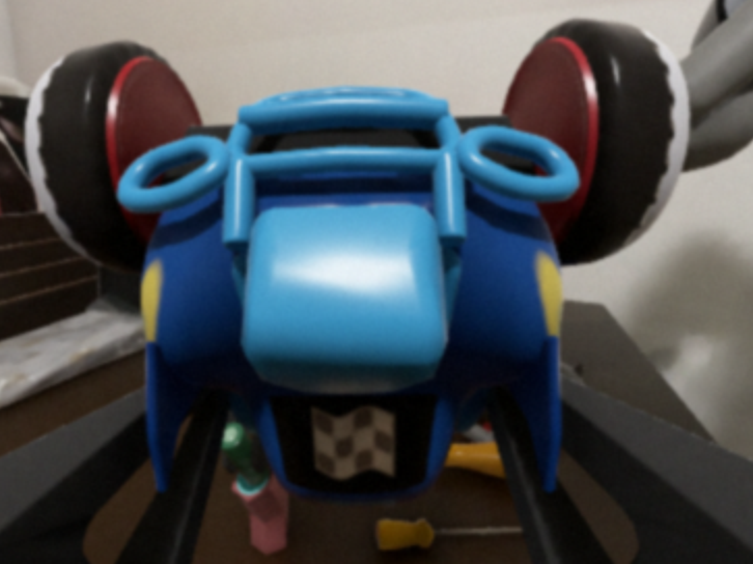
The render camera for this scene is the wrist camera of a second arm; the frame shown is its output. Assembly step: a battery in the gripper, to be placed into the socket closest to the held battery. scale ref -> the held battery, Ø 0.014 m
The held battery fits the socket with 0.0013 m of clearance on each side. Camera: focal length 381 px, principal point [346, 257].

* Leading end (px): [257, 473]
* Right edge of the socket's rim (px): [266, 475]
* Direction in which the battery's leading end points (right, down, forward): [0.14, 0.77, 0.62]
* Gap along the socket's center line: 2.1 mm
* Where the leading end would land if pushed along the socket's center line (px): [258, 475]
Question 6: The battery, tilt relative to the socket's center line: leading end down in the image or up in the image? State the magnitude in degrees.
Up, 1 degree
